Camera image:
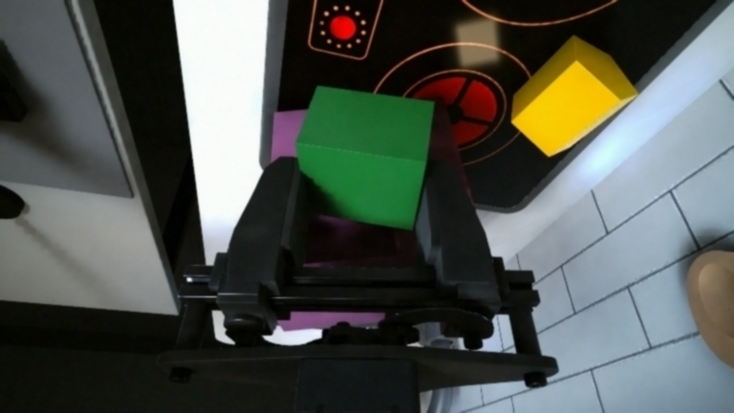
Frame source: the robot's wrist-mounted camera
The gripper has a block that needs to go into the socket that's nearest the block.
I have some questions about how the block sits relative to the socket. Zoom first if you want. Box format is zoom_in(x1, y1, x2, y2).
zoom_in(240, 30, 530, 320)
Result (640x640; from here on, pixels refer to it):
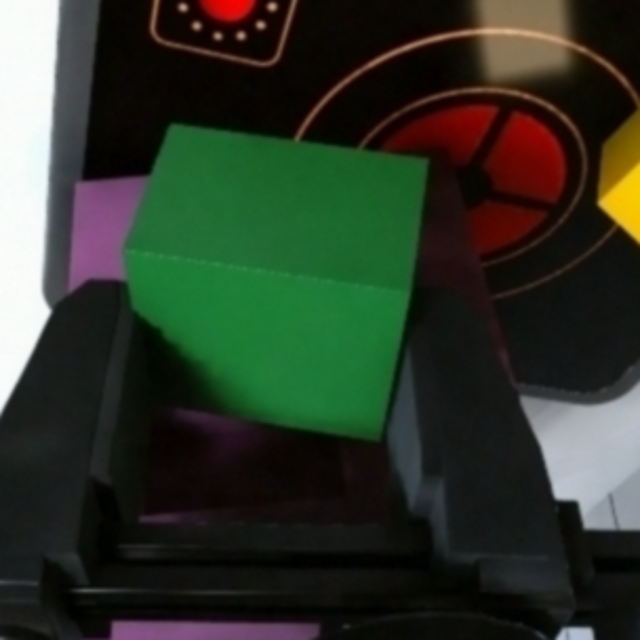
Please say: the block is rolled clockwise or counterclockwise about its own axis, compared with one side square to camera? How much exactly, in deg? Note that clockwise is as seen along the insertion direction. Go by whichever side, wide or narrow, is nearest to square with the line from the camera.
9° clockwise
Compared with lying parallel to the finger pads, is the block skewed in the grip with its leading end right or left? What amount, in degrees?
0°
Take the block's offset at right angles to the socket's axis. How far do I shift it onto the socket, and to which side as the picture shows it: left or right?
9.5 mm to the left
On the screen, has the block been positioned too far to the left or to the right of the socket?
It has been positioned too far to the right.
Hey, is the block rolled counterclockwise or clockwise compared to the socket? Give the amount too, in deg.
15° clockwise
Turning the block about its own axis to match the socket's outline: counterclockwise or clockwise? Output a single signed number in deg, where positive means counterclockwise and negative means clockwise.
15
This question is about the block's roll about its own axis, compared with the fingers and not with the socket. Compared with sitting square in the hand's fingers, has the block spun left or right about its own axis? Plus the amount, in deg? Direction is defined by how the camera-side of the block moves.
10° left
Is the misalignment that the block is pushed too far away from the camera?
No
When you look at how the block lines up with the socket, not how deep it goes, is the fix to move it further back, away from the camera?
Yes
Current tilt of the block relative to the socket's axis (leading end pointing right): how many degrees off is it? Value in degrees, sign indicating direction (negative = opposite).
-4
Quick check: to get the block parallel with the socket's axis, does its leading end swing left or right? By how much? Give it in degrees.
4° right
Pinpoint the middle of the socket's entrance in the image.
(234, 436)
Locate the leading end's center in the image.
(277, 359)
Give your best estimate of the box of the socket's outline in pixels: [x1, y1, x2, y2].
[123, 362, 355, 518]
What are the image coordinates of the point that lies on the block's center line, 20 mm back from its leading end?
(279, 282)
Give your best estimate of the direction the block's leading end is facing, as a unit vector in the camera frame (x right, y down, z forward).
[-0.02, 0.57, 0.82]
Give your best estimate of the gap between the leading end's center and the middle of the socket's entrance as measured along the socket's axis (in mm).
24.9
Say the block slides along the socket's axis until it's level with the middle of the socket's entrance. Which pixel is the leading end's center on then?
(284, 436)
